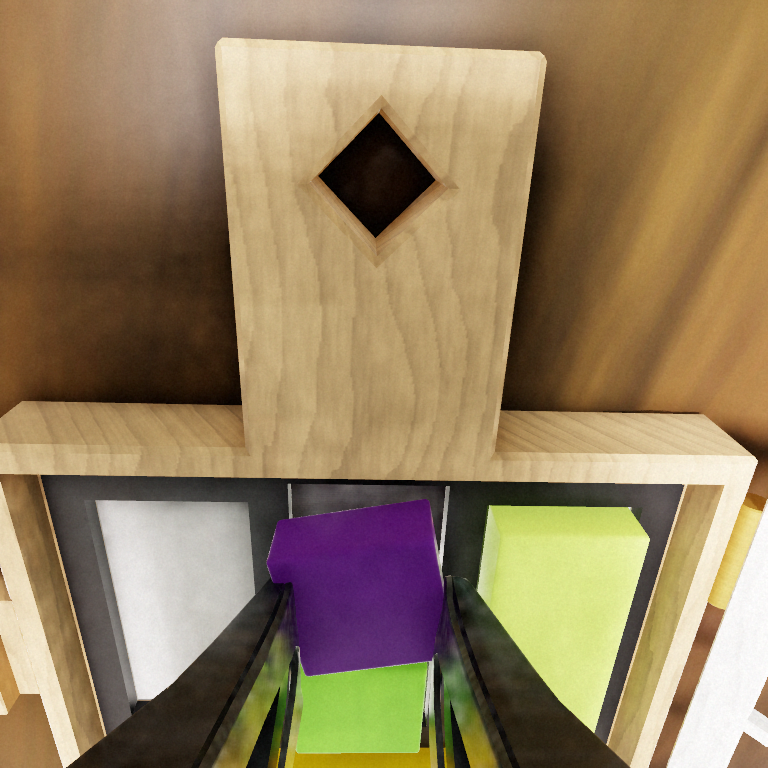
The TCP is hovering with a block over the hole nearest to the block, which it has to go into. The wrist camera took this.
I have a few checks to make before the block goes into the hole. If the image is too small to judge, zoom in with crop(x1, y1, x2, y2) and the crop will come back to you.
crop(220, 360, 500, 640)
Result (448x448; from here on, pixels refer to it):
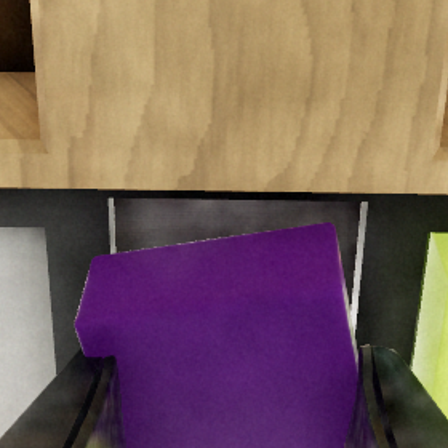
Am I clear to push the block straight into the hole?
Not yet. Roll the block 12° clockwise, as seen from its rear end. Then slide it straight in.
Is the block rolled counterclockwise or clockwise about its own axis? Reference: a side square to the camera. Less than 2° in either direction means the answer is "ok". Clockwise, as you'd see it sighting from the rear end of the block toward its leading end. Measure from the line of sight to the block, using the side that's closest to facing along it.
counterclockwise
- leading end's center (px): [234, 330]
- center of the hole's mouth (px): [235, 302]
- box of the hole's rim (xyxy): [106, 197, 368, 396]
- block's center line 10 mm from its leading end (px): [231, 398]
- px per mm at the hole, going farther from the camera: 6.6
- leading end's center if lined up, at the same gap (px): [235, 330]
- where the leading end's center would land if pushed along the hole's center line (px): [234, 302]
